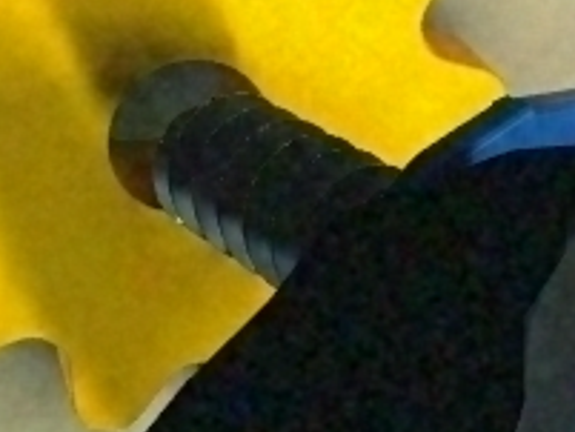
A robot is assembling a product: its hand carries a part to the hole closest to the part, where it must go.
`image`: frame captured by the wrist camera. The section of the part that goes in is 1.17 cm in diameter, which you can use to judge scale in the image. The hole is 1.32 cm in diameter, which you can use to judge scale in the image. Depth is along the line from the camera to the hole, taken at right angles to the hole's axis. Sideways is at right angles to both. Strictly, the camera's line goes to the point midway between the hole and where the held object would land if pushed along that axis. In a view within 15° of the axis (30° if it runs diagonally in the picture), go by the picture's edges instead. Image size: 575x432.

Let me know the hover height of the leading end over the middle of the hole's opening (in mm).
5.1 mm

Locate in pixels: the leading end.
x=212, y=163

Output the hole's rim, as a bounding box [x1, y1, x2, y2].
[108, 61, 271, 212]

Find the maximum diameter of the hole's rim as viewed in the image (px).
165 px

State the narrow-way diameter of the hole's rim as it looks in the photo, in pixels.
147 px

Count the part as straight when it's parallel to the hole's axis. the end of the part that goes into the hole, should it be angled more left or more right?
right

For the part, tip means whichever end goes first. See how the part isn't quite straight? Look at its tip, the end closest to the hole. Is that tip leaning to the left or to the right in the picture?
Left

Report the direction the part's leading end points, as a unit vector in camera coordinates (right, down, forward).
[-0.53, -0.22, 0.82]

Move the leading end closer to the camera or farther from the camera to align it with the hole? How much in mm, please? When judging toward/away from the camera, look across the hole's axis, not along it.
Closer, 0.3 mm

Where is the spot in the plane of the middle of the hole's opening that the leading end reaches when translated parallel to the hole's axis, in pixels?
x=198, y=138

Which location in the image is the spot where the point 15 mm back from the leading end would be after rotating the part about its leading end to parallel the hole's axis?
x=256, y=245

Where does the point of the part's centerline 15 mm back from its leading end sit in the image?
x=306, y=219
